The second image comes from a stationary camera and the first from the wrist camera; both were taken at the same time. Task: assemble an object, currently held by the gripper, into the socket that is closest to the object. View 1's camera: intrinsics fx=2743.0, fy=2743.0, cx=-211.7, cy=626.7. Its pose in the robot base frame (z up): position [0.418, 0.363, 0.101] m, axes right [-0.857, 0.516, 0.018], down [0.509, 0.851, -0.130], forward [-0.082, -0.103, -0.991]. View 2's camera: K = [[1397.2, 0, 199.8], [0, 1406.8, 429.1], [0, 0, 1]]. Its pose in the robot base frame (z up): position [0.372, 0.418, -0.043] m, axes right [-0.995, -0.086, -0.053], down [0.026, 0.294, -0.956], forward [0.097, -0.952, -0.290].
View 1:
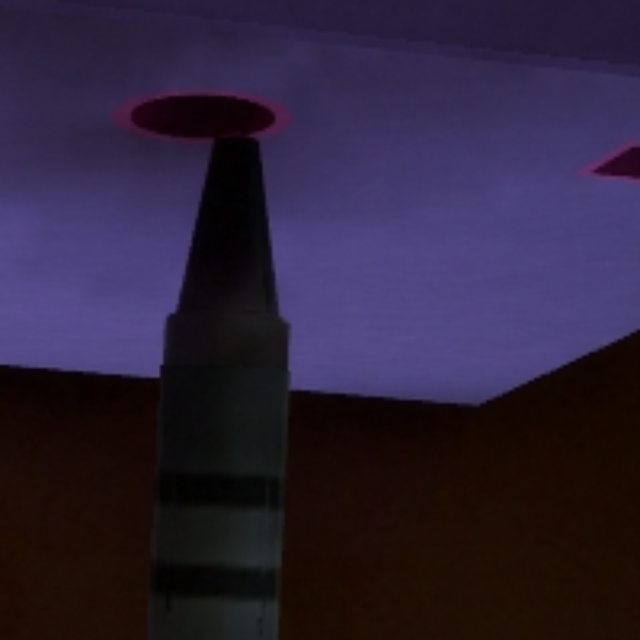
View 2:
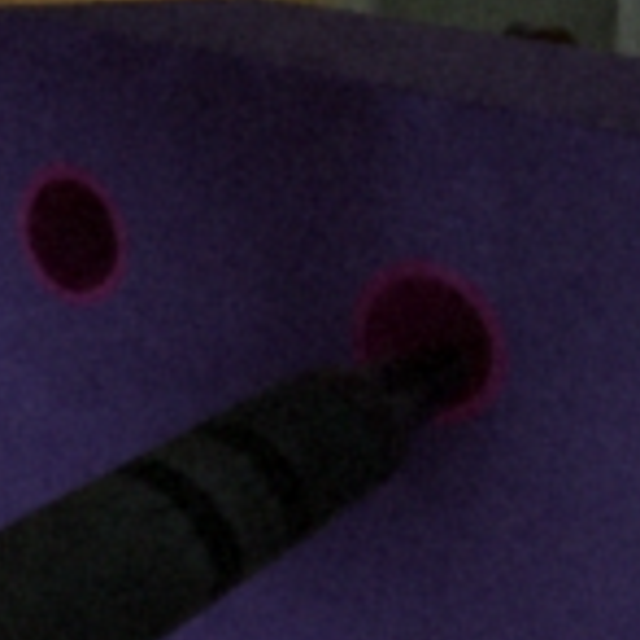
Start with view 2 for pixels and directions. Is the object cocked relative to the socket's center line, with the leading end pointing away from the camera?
no
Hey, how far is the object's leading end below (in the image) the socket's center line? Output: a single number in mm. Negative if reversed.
1.6
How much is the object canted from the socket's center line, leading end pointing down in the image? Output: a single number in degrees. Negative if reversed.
-4
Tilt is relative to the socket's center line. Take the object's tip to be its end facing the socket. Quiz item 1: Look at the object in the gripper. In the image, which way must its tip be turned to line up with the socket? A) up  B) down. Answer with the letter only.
B
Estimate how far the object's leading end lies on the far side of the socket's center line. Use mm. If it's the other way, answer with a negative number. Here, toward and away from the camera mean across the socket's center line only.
-1.7
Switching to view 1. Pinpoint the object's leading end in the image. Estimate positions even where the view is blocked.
[236, 131]
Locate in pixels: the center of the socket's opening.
[202, 117]
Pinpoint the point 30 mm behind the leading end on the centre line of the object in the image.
[213, 608]
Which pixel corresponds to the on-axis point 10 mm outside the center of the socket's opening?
[198, 273]
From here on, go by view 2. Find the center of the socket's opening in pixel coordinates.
[426, 346]
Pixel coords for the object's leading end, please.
[454, 362]
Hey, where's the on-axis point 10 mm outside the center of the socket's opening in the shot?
[339, 383]
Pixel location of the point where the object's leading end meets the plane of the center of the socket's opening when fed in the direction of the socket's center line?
[458, 360]
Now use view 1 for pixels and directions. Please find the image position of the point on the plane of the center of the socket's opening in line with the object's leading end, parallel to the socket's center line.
[237, 122]
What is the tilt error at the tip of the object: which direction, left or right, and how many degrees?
Right, 2°
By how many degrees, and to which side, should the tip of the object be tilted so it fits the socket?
2° to the left
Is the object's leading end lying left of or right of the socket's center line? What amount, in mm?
right, 2.1 mm
